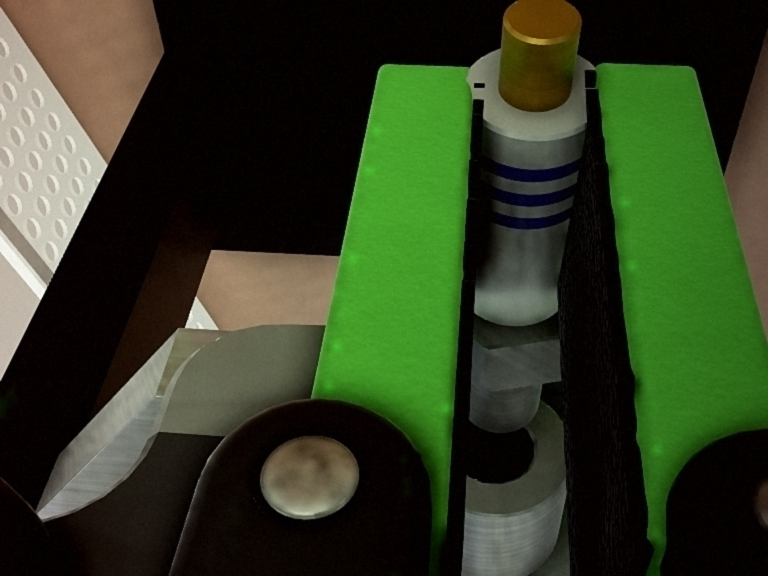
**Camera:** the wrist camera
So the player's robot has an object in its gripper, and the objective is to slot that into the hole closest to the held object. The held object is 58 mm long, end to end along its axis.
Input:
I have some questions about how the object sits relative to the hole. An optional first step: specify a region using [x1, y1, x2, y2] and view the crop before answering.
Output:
[210, 70, 680, 540]
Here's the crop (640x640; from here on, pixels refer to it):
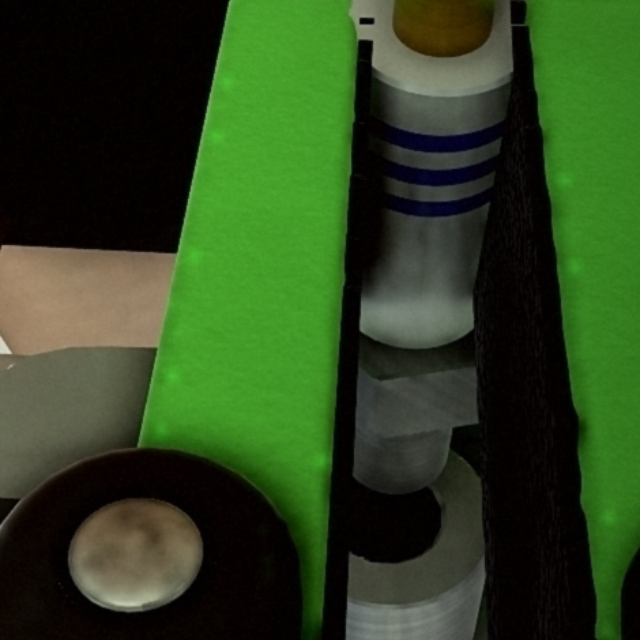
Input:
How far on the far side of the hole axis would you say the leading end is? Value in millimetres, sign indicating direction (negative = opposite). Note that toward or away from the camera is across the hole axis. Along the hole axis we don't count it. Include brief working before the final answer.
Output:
Leading end at (393, 448), hole at (385, 512)
Gap along the axis ≈ 3.5 mm
Pushed straight in, it lands at (391, 471)
Its miss has a component of 40.8 px away from the camera
Scale that way ≈ 8.65 px/mm
Offset = 40.8 / 8.65 = 4.7 mm
=> +4.7
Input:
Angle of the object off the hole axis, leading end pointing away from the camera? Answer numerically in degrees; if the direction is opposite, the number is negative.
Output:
+8
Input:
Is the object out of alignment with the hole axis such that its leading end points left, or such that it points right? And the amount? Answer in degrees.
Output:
Left, 1°
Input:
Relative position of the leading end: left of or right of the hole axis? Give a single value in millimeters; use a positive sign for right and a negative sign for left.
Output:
+0.2
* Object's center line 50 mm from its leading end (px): (440, 36)
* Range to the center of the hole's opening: 11.9 cm
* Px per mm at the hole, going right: 10.9
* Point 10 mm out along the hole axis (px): (391, 444)
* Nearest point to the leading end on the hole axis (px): (387, 489)
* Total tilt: 8°
